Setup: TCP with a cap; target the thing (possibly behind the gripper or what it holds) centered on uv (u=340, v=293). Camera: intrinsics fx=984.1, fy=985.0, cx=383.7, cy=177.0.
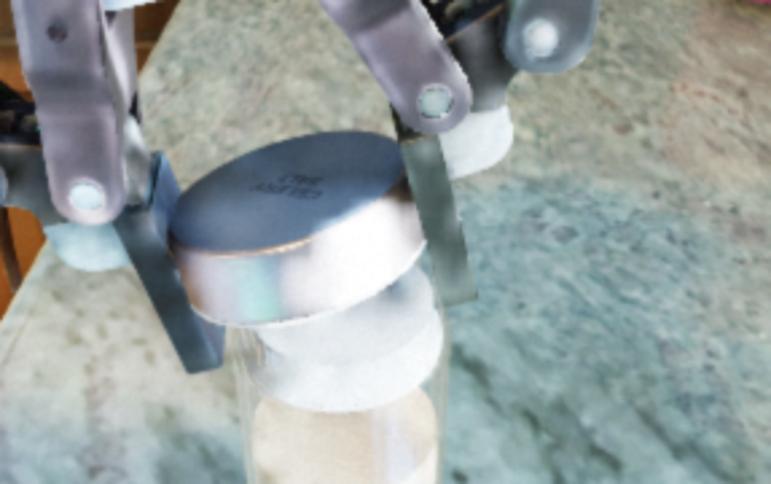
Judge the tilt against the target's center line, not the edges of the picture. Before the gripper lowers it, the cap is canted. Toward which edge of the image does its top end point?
Left
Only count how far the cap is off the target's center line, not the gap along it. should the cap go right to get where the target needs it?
yes
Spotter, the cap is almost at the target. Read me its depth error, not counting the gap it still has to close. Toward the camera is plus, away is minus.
+6 mm
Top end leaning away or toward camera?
away
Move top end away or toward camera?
toward
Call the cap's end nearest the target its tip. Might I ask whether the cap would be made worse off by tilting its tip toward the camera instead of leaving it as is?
Yes
